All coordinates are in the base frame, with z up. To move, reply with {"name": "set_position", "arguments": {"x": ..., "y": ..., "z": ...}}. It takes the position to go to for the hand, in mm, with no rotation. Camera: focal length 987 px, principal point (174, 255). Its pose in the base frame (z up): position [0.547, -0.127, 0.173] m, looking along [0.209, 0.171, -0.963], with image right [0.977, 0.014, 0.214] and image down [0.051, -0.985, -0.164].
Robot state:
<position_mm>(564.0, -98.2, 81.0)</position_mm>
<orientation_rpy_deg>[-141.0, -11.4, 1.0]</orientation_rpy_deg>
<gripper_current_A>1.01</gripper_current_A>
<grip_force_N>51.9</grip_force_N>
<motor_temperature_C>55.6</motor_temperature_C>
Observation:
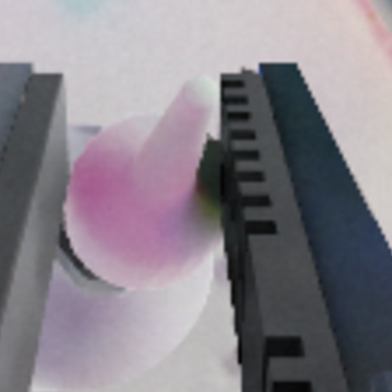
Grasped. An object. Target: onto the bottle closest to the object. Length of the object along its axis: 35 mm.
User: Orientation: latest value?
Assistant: [-141.0, -11.4, 1.0]
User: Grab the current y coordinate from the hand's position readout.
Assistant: -98.2 mm
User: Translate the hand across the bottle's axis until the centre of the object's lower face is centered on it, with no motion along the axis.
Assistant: {"name": "set_position", "arguments": {"x": 561.3, "y": -99.4, "z": 81.0}}
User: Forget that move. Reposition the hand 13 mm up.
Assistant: {"name": "set_position", "arguments": {"x": 564.0, "y": -98.2, "z": 94.0}}
